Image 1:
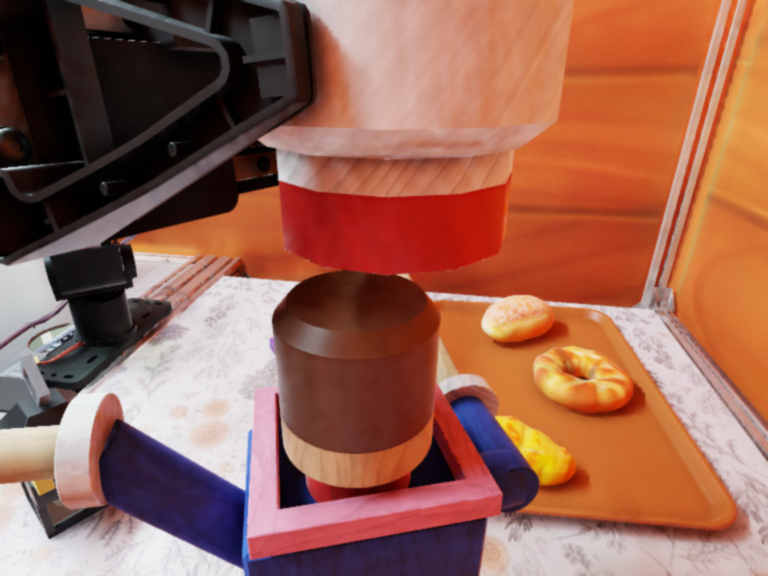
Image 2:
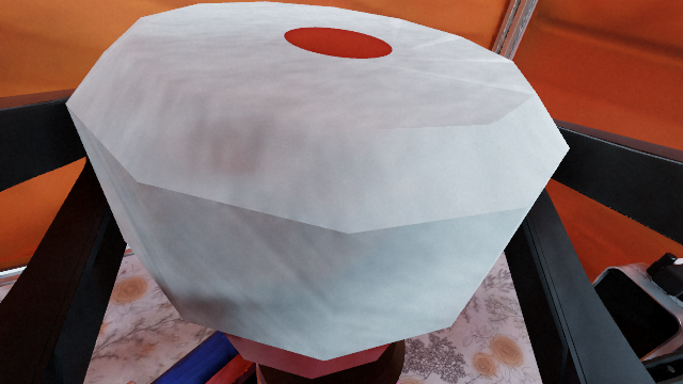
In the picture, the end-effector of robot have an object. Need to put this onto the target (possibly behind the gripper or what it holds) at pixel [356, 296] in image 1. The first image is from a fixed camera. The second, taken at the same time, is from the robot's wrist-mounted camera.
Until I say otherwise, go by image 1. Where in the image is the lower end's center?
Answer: [392, 233]
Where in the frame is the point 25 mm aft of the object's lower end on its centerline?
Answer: [393, 134]
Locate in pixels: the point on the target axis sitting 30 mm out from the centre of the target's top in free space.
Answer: [355, 187]
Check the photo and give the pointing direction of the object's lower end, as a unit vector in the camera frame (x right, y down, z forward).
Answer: [0.00, 0.92, 0.40]
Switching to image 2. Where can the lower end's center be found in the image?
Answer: [314, 268]
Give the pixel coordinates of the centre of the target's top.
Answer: [333, 323]
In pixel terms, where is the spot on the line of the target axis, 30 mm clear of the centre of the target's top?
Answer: [347, 257]
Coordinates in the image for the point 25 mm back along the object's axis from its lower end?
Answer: [321, 200]
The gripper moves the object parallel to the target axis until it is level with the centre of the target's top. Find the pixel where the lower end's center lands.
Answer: [309, 304]
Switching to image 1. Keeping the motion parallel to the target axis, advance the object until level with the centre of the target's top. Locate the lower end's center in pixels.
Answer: [391, 293]
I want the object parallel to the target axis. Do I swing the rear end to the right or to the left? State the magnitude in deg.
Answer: 1° right
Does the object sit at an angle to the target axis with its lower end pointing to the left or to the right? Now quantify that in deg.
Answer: 1° right
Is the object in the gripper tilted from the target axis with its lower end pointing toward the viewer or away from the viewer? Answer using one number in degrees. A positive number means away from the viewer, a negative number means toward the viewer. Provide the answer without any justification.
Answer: -1
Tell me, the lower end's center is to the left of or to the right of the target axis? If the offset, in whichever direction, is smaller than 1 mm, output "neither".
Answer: right
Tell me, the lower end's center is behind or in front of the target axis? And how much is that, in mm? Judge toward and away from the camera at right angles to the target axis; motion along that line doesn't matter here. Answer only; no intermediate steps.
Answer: 2.4 mm behind
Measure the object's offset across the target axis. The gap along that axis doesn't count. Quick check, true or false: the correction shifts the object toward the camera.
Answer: True
